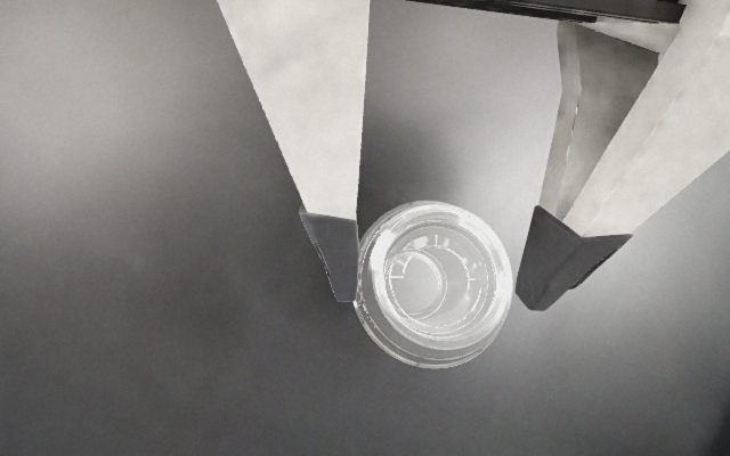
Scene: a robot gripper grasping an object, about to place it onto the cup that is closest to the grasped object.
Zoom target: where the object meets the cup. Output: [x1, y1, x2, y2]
[300, 150, 600, 450]
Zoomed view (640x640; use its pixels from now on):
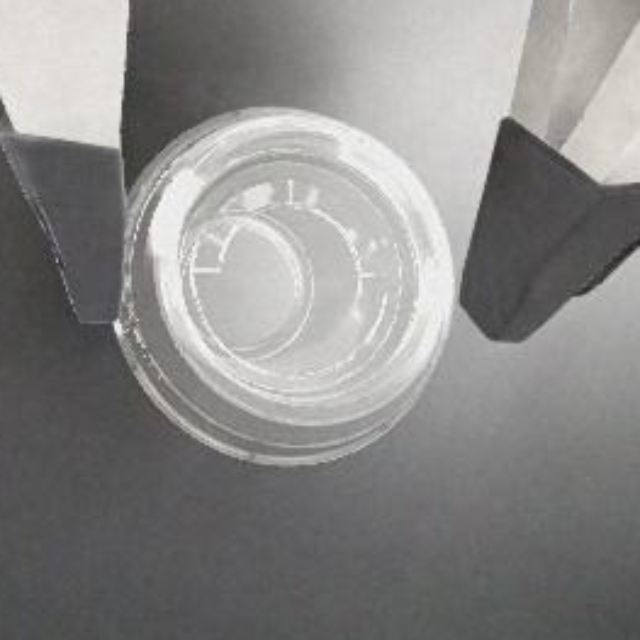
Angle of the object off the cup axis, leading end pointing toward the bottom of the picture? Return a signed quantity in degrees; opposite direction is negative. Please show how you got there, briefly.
Leading end at (281, 280)
10 mm back along its center line: (302, 271)
If it were straight, that would be at (307, 272)
The difference has a component of 2.7 px toward the top of the picture
At about 8.04 px/mm, that's 2.7 / 8.04 = 0.3 mm
Its tail end leans asin(0.3 / 10) = 2° that way, so its leading end points toward the bottom of the picture
Answer: +2
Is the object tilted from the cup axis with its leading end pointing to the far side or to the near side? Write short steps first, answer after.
If it were straight, the object would be seen about 19° from end-on
It's seen about 17° from end-on
Its tail end leans 19 - 17 = 2° to the near side, so its leading end points to the far side
Answer: Far side
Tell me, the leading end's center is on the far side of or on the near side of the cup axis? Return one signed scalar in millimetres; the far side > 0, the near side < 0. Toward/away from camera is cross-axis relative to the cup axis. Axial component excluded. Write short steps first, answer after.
Leading end at (281, 280), cup at (309, 264)
Gap along the axis ≈ 3.7 mm
Pushed straight on, it lands at (273, 282)
Its miss has a component of 40.3 px to the near side
Scale that way ≈ 6.78 px/mm
Offset = 40.3 / 6.78 = 5.9 mm
Answer: -5.9
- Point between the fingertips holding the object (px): (289, 293)
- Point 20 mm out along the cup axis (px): (366, 246)
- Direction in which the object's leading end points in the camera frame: [-0.13, 0.22, 0.97]
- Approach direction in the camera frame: [-0.19, 0.20, 0.96]
